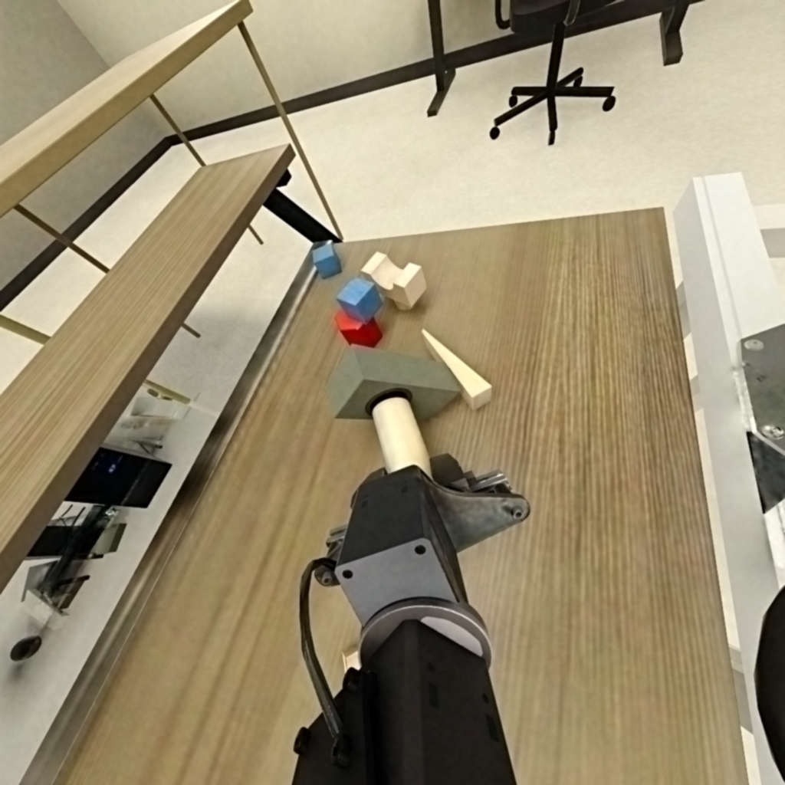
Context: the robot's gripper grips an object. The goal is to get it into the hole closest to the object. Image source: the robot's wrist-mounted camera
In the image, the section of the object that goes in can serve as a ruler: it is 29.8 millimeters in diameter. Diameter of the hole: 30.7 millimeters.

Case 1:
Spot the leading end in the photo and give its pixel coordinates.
[390, 408]
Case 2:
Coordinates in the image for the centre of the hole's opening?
[389, 403]
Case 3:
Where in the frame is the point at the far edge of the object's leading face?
[393, 416]
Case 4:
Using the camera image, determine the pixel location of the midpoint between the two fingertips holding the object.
[412, 475]
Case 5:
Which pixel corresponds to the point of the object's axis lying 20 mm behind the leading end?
[397, 430]
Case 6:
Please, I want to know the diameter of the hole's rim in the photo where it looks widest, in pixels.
40
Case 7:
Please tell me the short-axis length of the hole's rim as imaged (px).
20
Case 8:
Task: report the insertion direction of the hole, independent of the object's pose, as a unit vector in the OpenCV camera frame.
[-0.31, -0.80, 0.51]
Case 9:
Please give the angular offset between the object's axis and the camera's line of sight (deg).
60
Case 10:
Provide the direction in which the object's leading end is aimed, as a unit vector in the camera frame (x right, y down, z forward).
[-0.26, -0.80, 0.54]
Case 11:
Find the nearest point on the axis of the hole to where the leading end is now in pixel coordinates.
[390, 406]
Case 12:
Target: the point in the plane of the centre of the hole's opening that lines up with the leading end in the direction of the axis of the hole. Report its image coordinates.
[389, 405]
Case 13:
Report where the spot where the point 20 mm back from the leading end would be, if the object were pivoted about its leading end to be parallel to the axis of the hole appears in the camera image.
[399, 430]
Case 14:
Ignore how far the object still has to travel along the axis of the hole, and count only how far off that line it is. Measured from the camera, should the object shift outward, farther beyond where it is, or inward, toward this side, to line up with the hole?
Inward
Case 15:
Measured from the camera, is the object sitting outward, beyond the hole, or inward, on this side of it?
Outward
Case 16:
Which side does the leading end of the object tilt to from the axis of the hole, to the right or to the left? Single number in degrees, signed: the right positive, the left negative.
2
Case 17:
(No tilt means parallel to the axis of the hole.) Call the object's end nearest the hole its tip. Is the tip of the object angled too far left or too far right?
Too far right
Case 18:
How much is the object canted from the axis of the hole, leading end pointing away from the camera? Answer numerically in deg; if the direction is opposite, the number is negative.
2
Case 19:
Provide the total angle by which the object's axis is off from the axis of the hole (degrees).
3
